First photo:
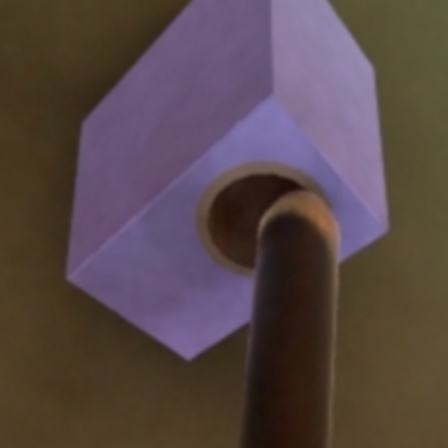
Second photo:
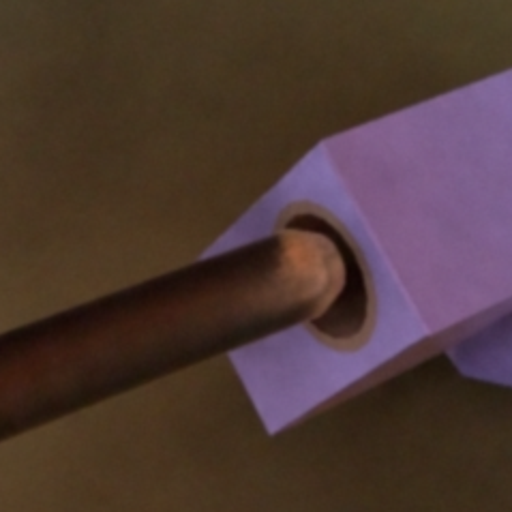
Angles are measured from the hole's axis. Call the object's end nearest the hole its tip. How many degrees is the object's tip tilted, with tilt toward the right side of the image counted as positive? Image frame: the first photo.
5°
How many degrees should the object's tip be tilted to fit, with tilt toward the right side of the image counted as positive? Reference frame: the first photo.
-5°
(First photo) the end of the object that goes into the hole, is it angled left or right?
right
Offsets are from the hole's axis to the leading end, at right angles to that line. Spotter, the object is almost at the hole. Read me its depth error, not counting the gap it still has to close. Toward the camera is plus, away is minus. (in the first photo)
+4.6 mm
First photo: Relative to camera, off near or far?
Near
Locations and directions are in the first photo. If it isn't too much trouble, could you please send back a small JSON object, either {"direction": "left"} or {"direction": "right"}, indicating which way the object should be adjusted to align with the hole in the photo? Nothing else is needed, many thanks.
{"direction": "left"}
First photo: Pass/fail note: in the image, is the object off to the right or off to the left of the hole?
Off to the right
